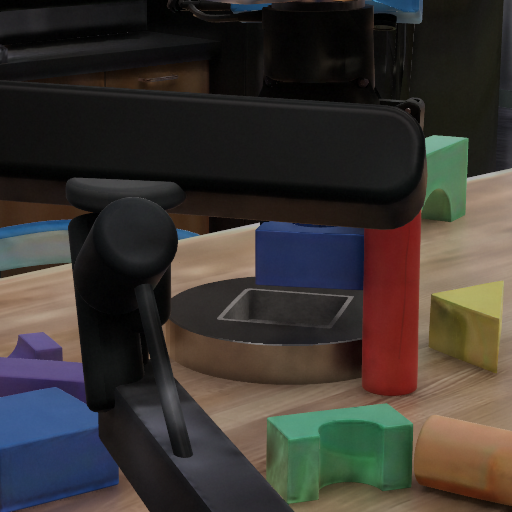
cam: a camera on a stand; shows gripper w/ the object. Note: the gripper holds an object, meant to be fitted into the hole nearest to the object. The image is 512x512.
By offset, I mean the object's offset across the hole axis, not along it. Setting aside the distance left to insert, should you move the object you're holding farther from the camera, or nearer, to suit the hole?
Farther
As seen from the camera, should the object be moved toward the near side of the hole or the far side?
far
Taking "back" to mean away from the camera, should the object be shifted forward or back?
back
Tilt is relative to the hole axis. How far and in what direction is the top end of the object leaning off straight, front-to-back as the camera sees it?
3° away from the camera
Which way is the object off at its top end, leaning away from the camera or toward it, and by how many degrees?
Away from the camera, 3°
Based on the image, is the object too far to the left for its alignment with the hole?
No
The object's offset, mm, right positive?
23 mm
